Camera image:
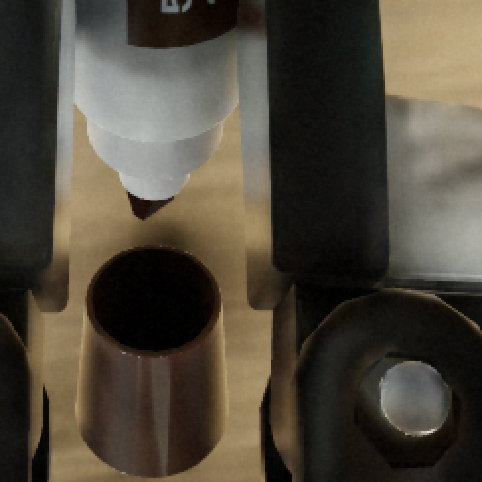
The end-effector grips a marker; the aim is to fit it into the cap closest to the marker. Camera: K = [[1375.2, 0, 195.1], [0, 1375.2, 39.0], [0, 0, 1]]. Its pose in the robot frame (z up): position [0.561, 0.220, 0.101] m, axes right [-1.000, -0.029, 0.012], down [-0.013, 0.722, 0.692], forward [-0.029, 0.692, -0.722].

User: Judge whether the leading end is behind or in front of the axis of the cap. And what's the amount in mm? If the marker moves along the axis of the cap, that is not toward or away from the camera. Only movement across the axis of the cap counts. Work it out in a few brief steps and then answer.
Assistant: Leading end at (156, 210), cap at (153, 298)
Gap along the axis ≈ 22.5 mm
Pushed straight in, it lands at (154, 341)
Its miss has a component of 43.2 px toward the viewer
Scale that way ≈ 7.54 px/mm
Offset = 43.2 / 7.54 = 5.7 mm
Answer: in front, 5.7 mm

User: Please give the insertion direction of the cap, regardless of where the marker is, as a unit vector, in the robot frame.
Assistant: [0.00, 1.00, 0.00]

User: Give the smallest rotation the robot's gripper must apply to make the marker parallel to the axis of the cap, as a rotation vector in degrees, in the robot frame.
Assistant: [3, 0, 0]

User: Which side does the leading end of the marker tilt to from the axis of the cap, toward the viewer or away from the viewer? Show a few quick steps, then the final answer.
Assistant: Leading end at (156, 210)
20 mm back along its center line: (159, 74)
If it were straight, that would be at (158, 65)
The difference has a component of 9.4 px toward the viewer
At about 8.03 px/mm, that's 9.4 / 8.03 = 1.2 mm
Its rear end leans asin(1.2 / 20) = 3° that way, so its leading end points away from the viewer
Answer: away
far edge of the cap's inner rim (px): (154, 248)
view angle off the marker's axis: 36°
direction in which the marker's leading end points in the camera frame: [-0.04, 0.68, 0.73]
